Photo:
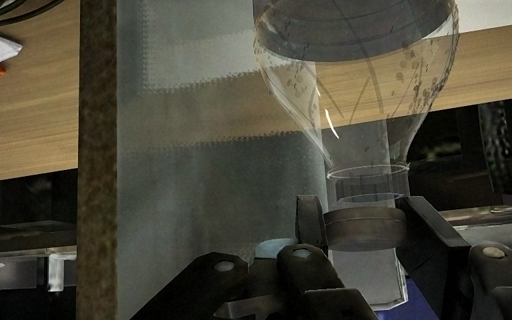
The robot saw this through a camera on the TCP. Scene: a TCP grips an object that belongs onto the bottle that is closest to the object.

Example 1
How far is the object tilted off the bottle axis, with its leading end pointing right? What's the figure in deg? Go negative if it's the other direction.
1
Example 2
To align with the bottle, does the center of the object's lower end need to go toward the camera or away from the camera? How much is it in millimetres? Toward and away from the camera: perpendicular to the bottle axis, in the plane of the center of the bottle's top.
Unclear from this view: probably between 2 mm toward and 8 mm away. I'd look again from closer, or from another side.
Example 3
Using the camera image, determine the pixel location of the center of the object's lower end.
[361, 215]
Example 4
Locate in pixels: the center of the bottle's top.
[370, 198]
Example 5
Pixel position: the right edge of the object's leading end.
[405, 212]
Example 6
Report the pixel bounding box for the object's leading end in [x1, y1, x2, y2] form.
[319, 206, 405, 223]
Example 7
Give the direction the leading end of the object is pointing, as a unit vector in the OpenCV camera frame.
[-0.02, -0.95, 0.31]
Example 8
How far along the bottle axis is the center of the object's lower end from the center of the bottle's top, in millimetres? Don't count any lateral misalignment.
5 mm
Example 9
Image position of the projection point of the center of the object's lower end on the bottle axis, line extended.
[371, 214]
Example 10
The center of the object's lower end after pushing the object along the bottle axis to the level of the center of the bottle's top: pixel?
[359, 199]
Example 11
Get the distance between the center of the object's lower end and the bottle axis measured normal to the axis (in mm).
3
